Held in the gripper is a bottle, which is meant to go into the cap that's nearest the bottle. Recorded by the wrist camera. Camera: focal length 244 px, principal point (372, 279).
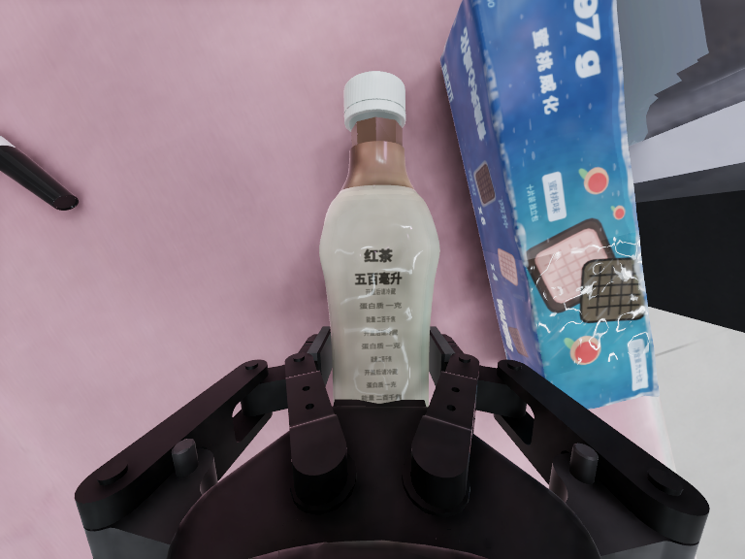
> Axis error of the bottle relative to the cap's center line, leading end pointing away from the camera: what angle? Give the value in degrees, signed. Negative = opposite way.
1
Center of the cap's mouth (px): (374, 124)
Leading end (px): (376, 129)
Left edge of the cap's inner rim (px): (348, 125)
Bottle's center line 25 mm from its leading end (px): (377, 181)
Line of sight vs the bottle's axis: 67°
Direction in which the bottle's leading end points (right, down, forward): [-0.01, -0.99, -0.16]
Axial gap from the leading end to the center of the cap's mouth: 3.0 mm
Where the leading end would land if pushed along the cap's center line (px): (376, 122)
